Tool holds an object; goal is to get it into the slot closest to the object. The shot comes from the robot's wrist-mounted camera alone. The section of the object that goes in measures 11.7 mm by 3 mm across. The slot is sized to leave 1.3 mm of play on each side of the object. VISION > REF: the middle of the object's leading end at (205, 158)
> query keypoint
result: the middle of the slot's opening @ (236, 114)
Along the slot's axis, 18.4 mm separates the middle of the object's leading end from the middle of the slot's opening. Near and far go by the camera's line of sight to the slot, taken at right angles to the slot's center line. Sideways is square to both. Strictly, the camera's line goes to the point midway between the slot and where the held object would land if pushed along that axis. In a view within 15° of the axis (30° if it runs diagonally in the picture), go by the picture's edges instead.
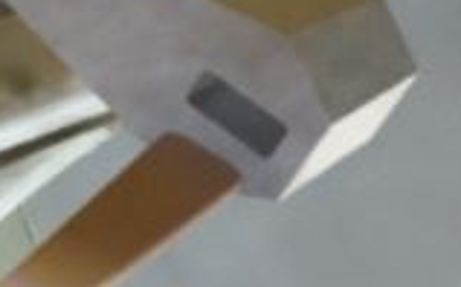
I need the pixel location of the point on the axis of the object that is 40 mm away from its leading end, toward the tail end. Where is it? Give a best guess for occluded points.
(102, 244)
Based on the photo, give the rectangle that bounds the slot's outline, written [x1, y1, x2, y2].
[183, 67, 290, 161]
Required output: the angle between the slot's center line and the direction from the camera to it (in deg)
21.6 deg
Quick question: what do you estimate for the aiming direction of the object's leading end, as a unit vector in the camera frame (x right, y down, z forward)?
[0.44, -0.25, 0.86]
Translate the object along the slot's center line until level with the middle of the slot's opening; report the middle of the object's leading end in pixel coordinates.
(253, 132)
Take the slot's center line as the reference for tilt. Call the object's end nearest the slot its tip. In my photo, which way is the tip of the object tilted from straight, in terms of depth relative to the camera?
Away from the camera
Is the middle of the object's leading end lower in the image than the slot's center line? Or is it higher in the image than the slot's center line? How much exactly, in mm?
lower, 3 mm
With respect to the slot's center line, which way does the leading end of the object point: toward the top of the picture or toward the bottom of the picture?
up
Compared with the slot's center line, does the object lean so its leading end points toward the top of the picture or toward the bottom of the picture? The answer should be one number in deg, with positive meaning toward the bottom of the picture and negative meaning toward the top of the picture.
-3.8
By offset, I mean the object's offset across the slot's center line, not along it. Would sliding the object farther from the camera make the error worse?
No
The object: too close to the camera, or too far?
Too close
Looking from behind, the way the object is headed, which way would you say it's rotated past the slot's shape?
Counterclockwise.
